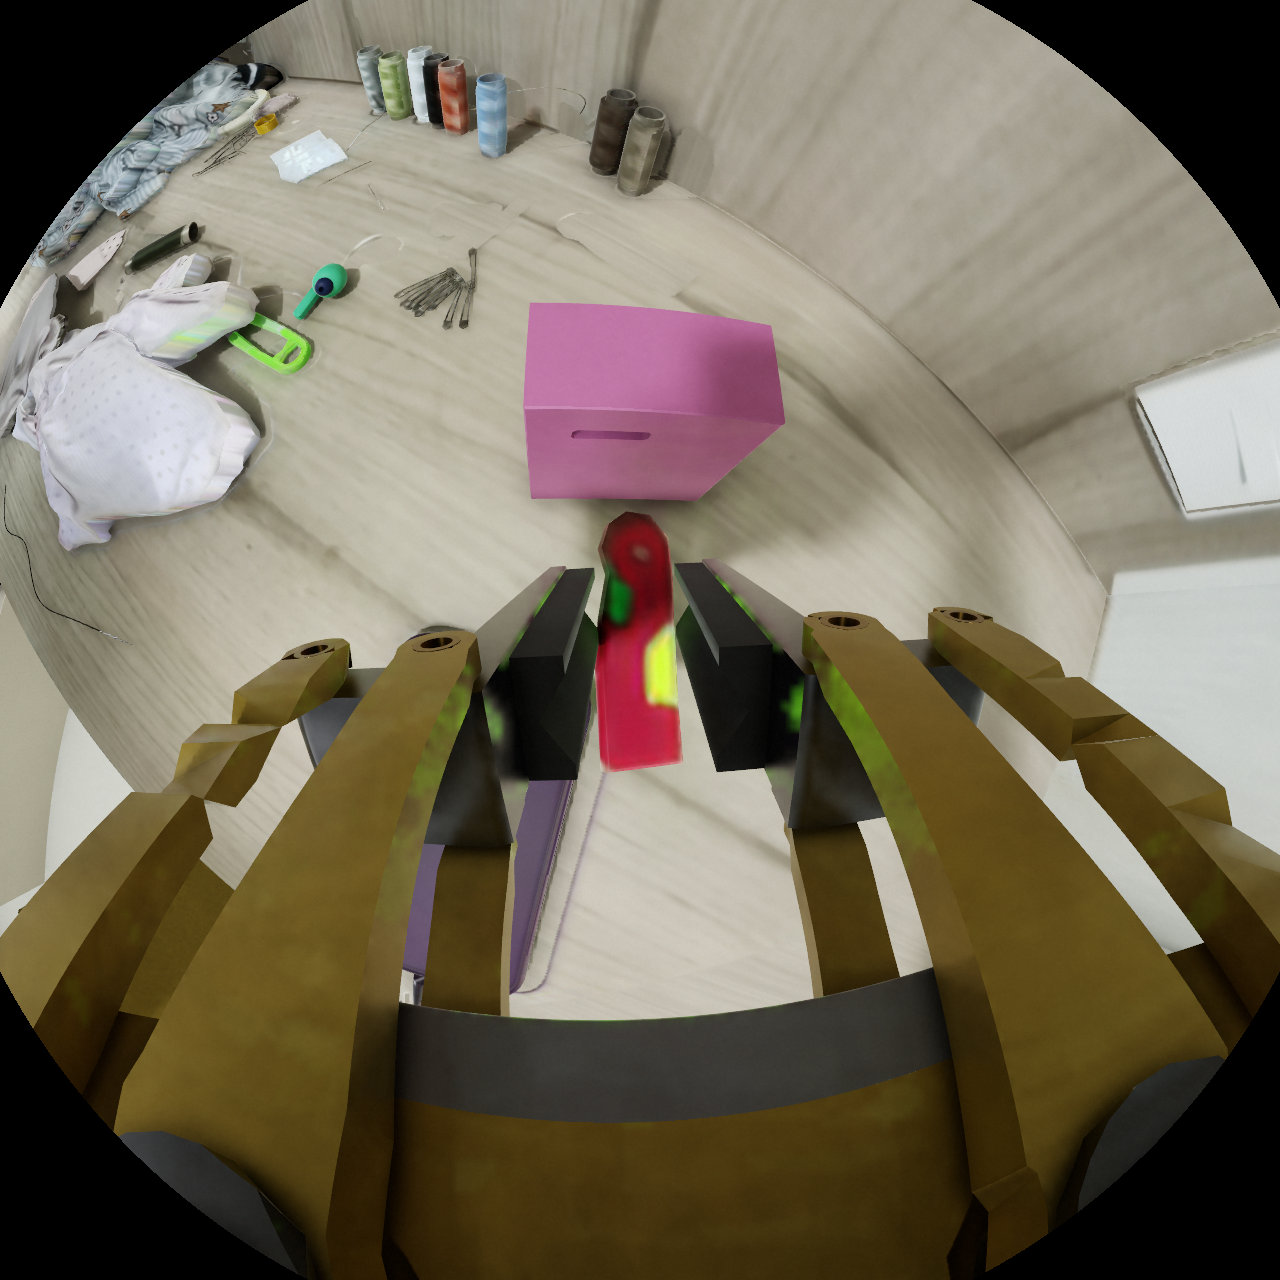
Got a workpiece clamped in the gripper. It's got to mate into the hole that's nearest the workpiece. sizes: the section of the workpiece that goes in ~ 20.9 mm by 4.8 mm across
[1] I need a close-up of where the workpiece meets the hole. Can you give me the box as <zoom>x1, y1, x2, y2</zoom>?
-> <zoom>310, 330, 830, 850</zoom>
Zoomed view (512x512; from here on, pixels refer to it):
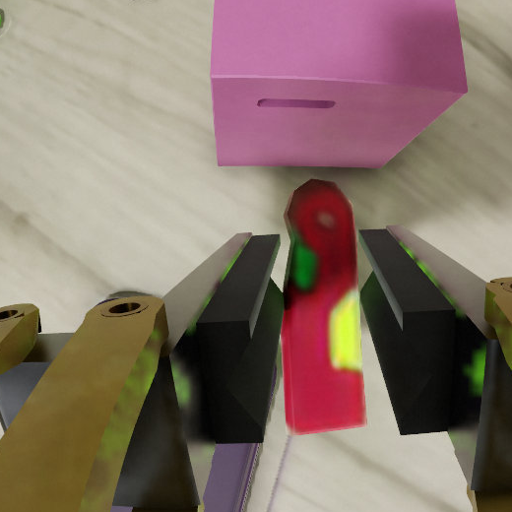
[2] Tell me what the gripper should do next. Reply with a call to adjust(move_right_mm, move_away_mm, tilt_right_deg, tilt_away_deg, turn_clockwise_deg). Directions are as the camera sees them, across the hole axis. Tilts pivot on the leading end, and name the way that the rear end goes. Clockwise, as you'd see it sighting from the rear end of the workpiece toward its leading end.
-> adjust(-5.7, -7.9, -1, -1, -11)
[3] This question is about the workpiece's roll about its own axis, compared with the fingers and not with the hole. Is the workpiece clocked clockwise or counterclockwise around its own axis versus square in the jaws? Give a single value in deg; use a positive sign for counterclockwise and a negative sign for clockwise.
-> -21
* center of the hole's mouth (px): (296, 103)
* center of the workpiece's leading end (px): (318, 180)
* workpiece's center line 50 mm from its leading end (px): (326, 357)
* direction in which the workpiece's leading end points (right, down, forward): [-0.04, -1.00, -0.02]
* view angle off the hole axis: 67°
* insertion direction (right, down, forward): [-0.03, -1.00, -0.01]
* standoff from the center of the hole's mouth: 2.05 cm
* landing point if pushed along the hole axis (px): (316, 113)
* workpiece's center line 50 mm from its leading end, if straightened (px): (323, 357)
